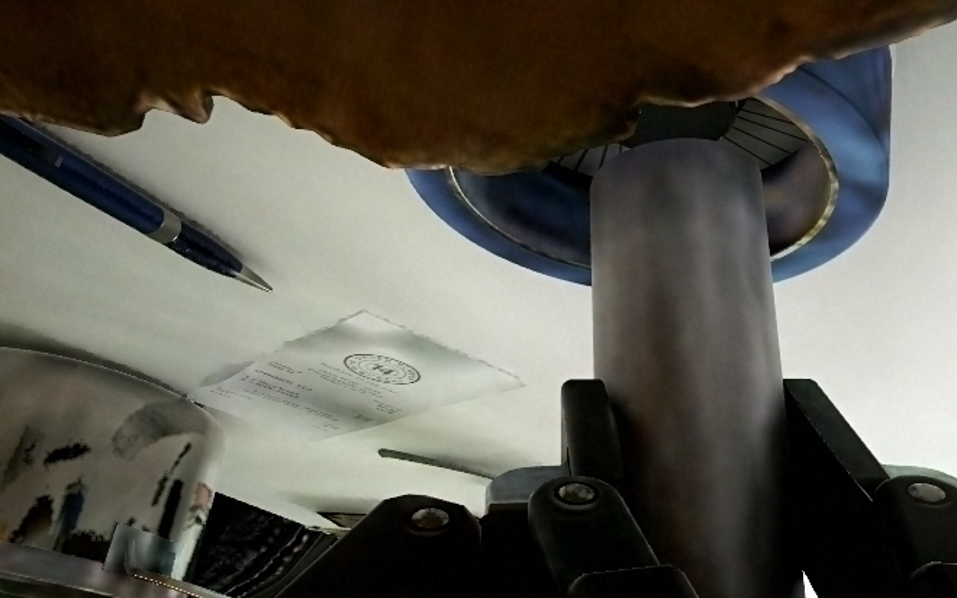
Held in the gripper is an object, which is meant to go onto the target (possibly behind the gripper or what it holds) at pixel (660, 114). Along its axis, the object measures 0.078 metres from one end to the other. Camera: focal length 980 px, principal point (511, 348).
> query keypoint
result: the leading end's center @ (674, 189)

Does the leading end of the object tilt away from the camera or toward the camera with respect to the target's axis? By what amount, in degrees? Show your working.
If it were straight, the object would be seen about 58° from end-on
It's seen about 57° from end-on
Its rear end leans 58 - 57 = 1° toward the camera, so its leading end points away from the camera
So: 1 deg away
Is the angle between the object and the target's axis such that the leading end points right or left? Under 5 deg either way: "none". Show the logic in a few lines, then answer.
Leading end at (674, 189)
50 mm back along its center line: (690, 446)
If it were straight, that would be at (643, 445)
The difference has a component of 46.4 px right
At about 6.11 px/mm, that's 46.4 / 6.11 = 7.6 mm
Its rear end leans asin(7.6 / 50) = 9° that way, so its leading end points left
So: left
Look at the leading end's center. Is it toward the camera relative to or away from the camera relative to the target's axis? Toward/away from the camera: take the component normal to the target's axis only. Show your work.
Leading end at (674, 189), target at (660, 114)
Gap along the axis ≈ 20.0 mm
Pushed straight on, it lands at (685, 100)
Its miss has a component of 16.5 px toward the camera
Scale that way ≈ 3.14 px/mm
Offset = 16.5 / 3.14 = 5.3 mm
So: toward
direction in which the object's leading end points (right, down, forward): [0.01, -0.91, 0.41]
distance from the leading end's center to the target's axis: 6.9 mm
